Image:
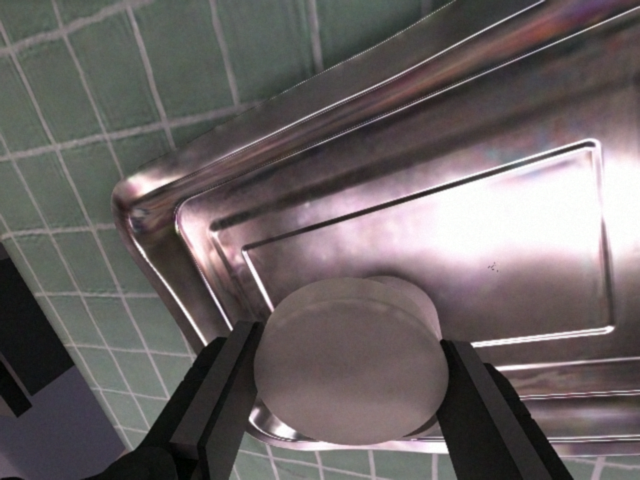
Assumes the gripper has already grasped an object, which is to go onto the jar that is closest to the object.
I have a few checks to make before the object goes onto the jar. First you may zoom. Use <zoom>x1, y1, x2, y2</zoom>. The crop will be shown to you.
<zoom>130, 100, 510, 480</zoom>
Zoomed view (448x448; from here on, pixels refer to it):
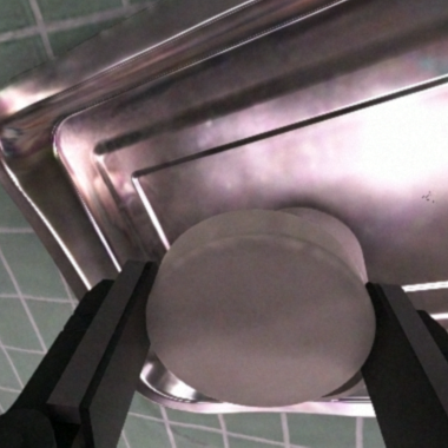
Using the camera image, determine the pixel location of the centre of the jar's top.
(292, 347)
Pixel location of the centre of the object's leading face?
(256, 297)
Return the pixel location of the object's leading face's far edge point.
(249, 367)
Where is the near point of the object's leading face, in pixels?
(265, 208)
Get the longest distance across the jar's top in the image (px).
162 px
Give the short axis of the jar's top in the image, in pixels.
110 px
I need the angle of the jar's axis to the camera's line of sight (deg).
50°
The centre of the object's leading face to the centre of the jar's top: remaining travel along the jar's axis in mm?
5.7 mm
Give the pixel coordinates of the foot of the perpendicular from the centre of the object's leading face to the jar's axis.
(291, 364)
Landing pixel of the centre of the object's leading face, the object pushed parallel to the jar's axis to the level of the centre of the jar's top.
(259, 282)
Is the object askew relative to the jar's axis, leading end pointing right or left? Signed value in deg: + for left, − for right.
10
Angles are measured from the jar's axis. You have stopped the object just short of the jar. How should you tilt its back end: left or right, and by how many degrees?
Left, 10°
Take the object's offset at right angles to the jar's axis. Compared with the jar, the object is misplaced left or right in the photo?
Left
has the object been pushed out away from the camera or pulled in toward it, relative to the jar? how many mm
pulled in toward the camera, 21.5 mm
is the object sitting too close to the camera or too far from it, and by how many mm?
too close to the camera, 21.5 mm
